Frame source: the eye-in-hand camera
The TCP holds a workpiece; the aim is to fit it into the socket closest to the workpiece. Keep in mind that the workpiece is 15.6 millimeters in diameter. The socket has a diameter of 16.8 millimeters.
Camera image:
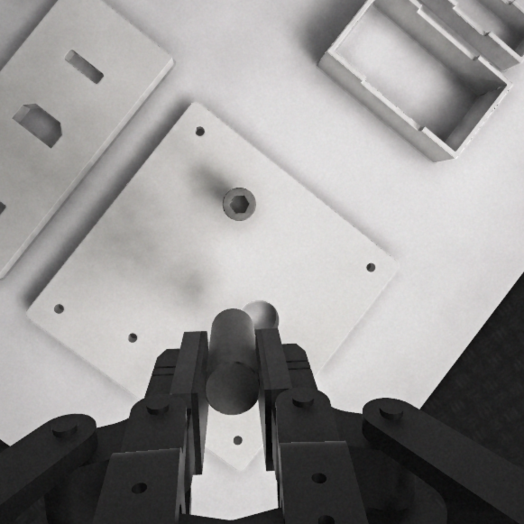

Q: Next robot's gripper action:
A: Swing the workpiece's tail end 6 degrees up in the image, pivoting on its leading end. Shift the workpiece 11.2 mm right and 2.2 mm down in the image. Then push it straight in.
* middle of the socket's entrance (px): [258, 320]
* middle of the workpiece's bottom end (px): [232, 328]
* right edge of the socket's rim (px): [278, 320]
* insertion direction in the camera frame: [-0.09, -0.03, 1.00]
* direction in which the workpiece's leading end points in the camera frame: [-0.06, -0.13, 0.99]
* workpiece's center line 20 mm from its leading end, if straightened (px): [234, 343]
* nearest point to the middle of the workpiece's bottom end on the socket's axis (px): [263, 333]
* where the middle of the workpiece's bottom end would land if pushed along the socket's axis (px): [231, 316]
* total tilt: 6 degrees
